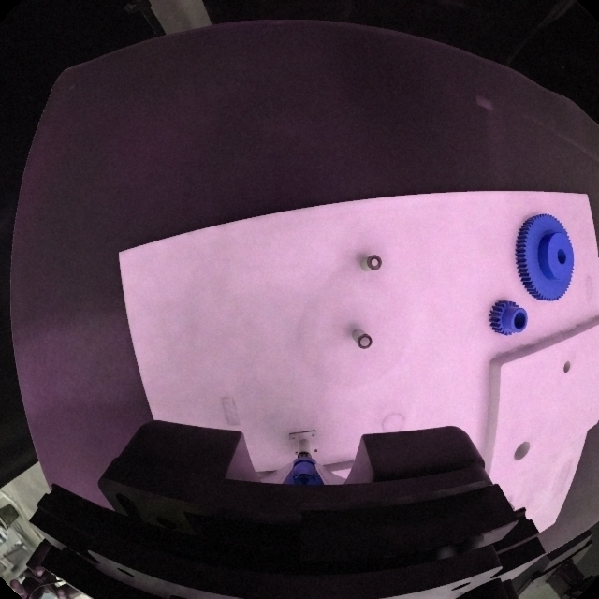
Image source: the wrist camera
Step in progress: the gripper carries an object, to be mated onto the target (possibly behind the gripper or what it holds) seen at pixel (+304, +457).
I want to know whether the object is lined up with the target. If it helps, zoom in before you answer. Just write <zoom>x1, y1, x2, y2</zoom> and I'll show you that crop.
<zoom>250, 420, 350, 520</zoom>
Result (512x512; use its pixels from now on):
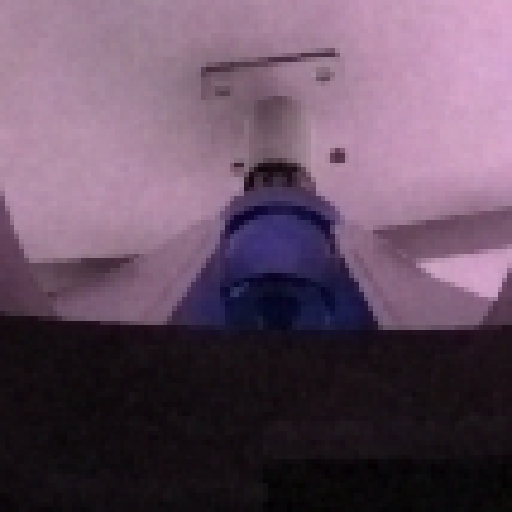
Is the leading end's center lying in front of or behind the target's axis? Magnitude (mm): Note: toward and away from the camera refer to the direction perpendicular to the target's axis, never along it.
Behind, 2 mm
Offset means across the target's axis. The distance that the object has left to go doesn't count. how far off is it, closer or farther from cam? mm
farther, 2 mm
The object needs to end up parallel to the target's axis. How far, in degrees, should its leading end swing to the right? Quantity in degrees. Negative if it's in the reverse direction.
0
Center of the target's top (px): (278, 191)
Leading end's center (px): (279, 230)
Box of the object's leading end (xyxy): [214, 182, 345, 274]
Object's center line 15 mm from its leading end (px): (276, 320)
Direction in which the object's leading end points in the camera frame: [0.04, -0.13, 0.99]
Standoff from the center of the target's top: 5 mm
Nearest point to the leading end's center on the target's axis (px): (278, 214)
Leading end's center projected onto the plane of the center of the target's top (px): (280, 206)
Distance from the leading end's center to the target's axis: 2 mm
